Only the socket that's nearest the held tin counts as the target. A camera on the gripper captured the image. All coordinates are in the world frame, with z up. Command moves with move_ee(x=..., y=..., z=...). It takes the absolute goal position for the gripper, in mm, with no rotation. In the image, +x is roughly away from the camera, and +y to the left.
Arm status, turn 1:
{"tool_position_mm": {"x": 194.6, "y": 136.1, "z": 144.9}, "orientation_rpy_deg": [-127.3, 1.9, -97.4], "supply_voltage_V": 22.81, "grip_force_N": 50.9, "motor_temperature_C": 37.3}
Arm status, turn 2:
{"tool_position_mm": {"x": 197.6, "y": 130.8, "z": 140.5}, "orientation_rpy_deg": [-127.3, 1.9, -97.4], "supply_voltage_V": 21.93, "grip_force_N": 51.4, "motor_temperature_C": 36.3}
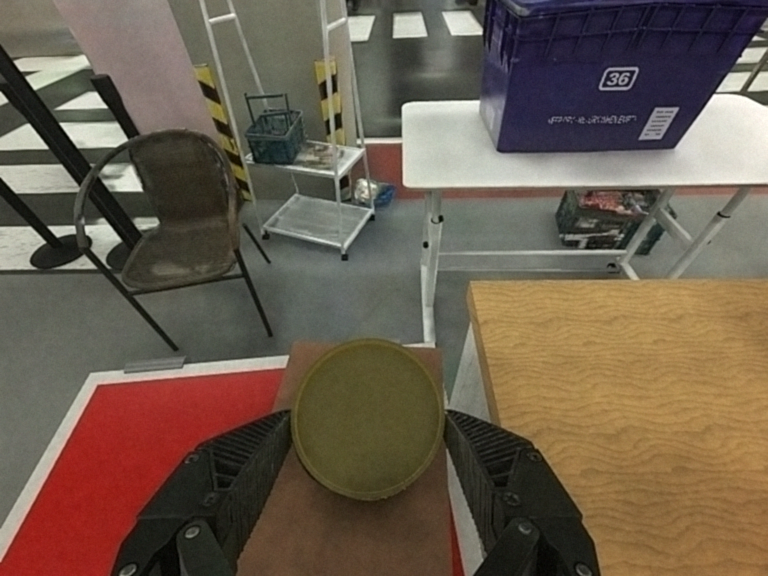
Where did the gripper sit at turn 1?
{"x": 194.6, "y": 136.1, "z": 144.9}
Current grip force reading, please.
51.4 N
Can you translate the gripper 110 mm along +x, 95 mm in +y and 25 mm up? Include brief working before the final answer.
Now at {"x": 197.6, "y": 130.8, "z": 140.5}
Move by {"x": 110.0, "y": 95.0, "z": 25.0}
x: 197.6 + 110.0 = 307.6
y: 130.8 + 95.0 = 225.8
z: 140.5 + 25.0 = 165.5
So: move_ee(x=307.6, y=225.8, z=165.5)
